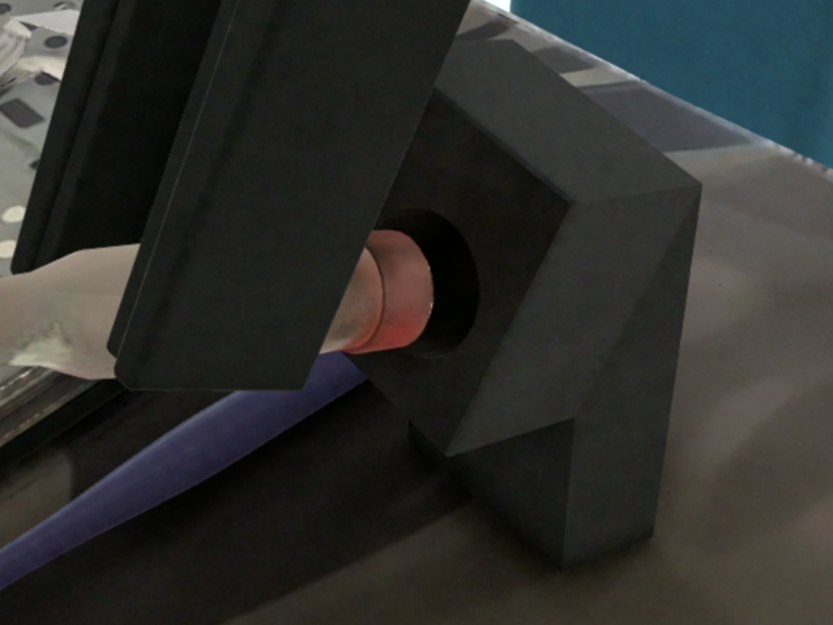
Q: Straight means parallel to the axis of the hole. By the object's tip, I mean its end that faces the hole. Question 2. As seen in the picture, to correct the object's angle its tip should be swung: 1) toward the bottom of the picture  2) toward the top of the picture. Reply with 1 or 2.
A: 2

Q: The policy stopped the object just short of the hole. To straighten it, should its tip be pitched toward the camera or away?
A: Its tip should be pitched away from the camera.

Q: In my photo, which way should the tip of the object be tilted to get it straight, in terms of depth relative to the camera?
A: Away from the camera
